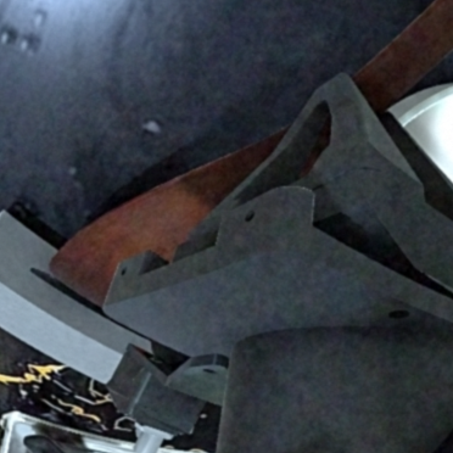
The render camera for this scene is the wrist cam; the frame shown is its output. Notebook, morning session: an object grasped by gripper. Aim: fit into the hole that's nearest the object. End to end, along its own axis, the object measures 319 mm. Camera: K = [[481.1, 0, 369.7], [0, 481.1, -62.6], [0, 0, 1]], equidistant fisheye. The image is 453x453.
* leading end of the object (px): (99, 306)
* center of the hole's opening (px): (93, 304)
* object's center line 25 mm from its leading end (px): (123, 289)
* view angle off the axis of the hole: 38°
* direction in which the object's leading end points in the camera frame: [-0.73, 0.68, -0.03]
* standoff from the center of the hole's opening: 8.6 mm
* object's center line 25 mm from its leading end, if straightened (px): (124, 290)
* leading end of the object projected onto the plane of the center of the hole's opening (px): (92, 310)
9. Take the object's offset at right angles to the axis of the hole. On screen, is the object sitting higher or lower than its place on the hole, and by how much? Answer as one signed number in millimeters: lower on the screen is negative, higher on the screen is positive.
-2.5 mm
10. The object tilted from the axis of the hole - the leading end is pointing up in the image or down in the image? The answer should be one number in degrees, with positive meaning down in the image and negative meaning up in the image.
1
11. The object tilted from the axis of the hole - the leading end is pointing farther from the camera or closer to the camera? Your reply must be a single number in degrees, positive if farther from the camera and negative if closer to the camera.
0
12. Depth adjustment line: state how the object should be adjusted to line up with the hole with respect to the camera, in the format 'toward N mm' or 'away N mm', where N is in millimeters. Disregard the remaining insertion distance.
away 4.1 mm
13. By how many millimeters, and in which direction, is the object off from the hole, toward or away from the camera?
4.1 mm toward the camera
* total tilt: 1°
